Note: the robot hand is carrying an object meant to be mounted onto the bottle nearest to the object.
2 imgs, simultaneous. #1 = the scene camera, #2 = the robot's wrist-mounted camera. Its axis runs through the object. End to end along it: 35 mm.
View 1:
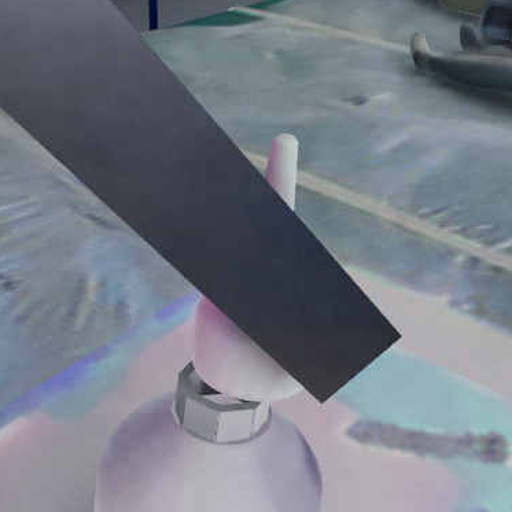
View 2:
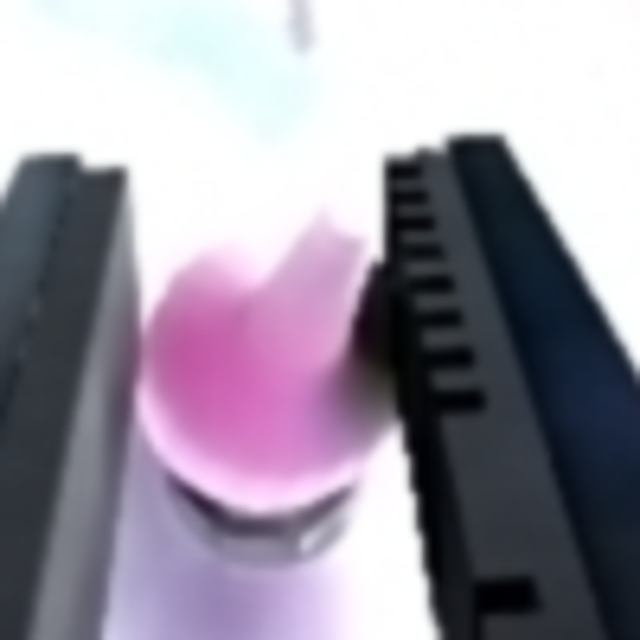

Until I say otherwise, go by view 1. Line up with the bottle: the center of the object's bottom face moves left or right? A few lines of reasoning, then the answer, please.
Bottom at [252, 363], bottle at [224, 381]
Gap along the axis ≈ 2.5 mm
Pushed straight on, it lands at [250, 377]
Its miss has a component of 24.3 px right
Scale that way ≈ 7.39 px/mm
Offset = 24.3 / 7.39 = 3.3 mm
Answer: left
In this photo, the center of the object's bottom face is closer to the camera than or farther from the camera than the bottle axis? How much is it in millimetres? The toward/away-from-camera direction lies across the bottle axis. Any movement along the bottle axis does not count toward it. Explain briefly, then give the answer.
View 1: bottom at [252, 363], bottle at [224, 381]
View 2: bottom at [262, 385], bottle at [264, 450]
Let g be the gap along the axis, d the offset away from view 1's camera, and s the offset to the right in view 1
s ≈ 3.3 mm
In view 1 it looks 2.9 mm out along the axis: 0.78 g + 0.63 d - 0.01 s = 2.9
In view 2 it looks -0.2 mm across the axis (right is positive): -0.92 d + 0.39 s = -0.2
Solving: g = 2.5 mm, d = 1.6 mm
Answer: farther, 1.6 mm
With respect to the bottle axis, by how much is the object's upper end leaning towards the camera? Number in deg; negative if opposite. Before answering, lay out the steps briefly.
Bottom at [252, 363]
30 mm back along its center line: [279, 173]
If it were straight, that would be at [284, 160]
The difference has a component of 11.9 px closer to the camera
At about 3.6 px/mm, that's 11.9 / 3.6 = 3.3 mm
Its upper end leans asin(3.3 / 30) = 6° that way, so its bottom points farther from the camera
Answer: 6
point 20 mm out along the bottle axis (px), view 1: [242, 255]
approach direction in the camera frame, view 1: [-0.07, 0.85, 0.53]
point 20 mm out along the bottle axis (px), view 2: [267, 359]
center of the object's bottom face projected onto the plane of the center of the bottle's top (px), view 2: [262, 396]
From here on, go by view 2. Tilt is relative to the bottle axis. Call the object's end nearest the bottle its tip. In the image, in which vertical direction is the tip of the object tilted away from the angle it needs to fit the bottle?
Up
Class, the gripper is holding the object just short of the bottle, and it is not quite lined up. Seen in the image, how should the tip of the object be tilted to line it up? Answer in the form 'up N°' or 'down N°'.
down 3°
